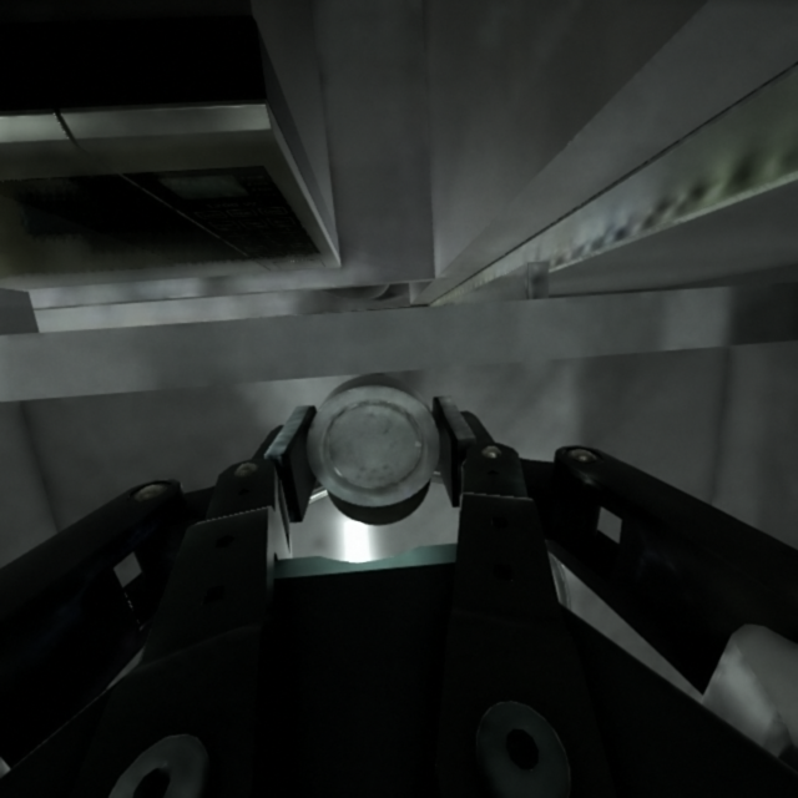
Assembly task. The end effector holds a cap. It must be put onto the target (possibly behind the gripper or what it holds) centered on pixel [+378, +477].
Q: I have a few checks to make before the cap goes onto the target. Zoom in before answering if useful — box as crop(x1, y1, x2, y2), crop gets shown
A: crop(240, 230, 590, 580)
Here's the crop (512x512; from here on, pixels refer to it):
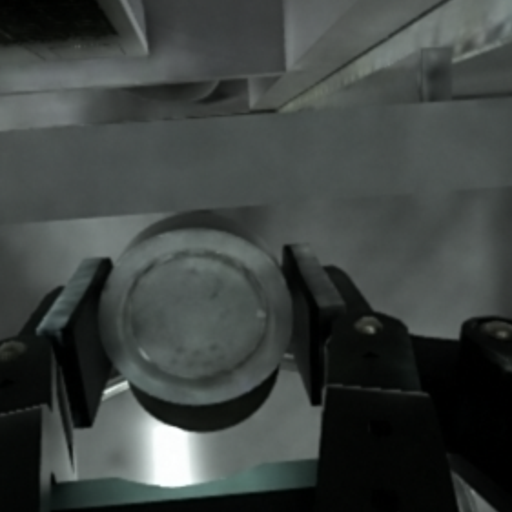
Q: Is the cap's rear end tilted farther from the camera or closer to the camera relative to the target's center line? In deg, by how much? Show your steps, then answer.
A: If it were straight, the cap would be seen about 16° from end-on
It's seen about 25° from end-on
Its rear end leans 25 - 16 = 9° farther from the camera, so its leading end points closer to the camera
So: farther, 9°
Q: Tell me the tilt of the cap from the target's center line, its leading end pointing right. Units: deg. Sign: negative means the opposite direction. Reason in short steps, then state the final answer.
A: Leading end at (198, 297)
10 mm back along its center line: (197, 316)
If it were straight, that would be at (198, 310)
The difference has a component of 0.7 px left
At about 4.72 px/mm, that's 0.7 / 4.72 = 0.1 mm
Its rear end leans asin(0.1 / 10) = 1° that way, so its leading end points right
So: 1
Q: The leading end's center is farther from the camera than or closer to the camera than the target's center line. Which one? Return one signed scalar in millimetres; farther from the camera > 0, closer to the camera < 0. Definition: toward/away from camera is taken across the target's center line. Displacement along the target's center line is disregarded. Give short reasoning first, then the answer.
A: Leading end at (198, 297), target at (202, 362)
Gap along the axis ≈ 9.9 mm
Pushed straight on, it lands at (198, 286)
Its miss has a component of 75.9 px closer to the camera
Scale that way ≈ 3.72 px/mm
Offset = 75.9 / 3.72 = 20.4 mm
So: -20.4
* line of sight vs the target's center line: 24°
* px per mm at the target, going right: 3.8
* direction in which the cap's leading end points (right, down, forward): [-0.05, -0.32, 0.95]
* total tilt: 8°
